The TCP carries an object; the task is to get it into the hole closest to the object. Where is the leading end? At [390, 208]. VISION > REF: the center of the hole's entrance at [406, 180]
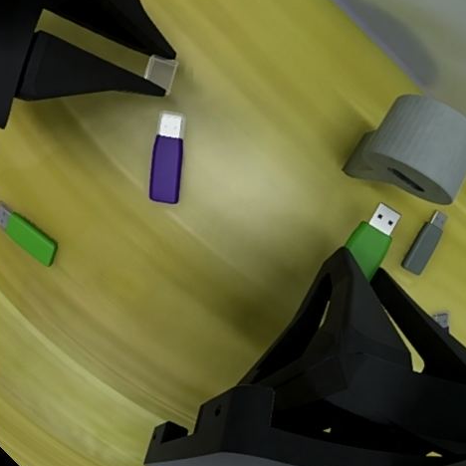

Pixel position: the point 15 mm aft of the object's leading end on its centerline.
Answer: [373, 236]
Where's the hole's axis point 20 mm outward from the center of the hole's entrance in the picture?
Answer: [384, 217]
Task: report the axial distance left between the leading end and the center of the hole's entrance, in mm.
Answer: 14 mm
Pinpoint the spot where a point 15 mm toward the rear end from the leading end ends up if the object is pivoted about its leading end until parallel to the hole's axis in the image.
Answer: [373, 236]
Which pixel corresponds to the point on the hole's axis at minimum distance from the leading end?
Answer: [390, 206]
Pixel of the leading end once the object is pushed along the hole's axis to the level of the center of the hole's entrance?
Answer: [405, 182]
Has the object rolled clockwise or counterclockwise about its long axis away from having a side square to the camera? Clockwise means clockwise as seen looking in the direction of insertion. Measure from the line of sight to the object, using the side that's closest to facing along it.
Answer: Clockwise
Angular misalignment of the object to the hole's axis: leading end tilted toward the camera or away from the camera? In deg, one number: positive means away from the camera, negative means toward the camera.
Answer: 1
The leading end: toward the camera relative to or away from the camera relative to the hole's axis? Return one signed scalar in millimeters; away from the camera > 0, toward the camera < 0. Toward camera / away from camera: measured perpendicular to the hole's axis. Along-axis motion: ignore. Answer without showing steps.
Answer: 5
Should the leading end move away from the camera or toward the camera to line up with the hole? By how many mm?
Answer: Toward, 5 mm
